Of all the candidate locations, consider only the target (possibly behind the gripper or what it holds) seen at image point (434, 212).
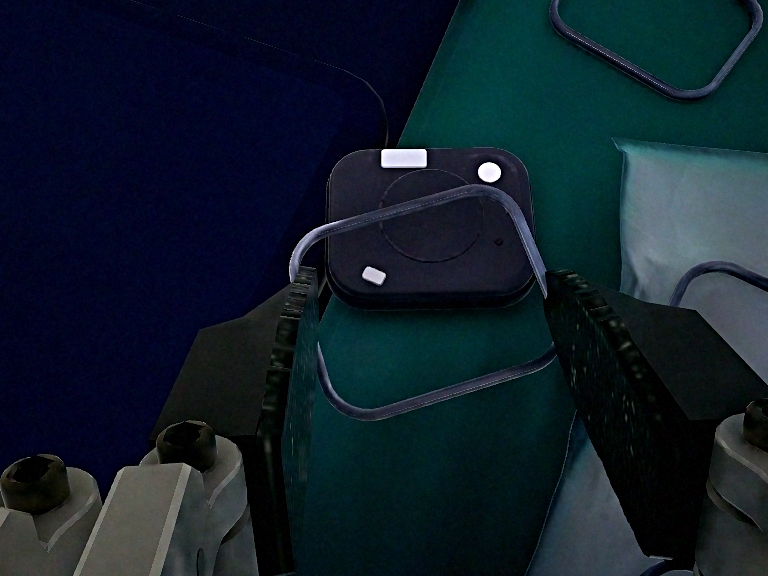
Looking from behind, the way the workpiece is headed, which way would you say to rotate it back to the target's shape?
Clockwise.
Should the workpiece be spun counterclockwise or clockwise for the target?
Clockwise
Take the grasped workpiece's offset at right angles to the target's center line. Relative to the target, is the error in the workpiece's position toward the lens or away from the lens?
Toward the lens
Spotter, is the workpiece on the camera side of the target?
Yes
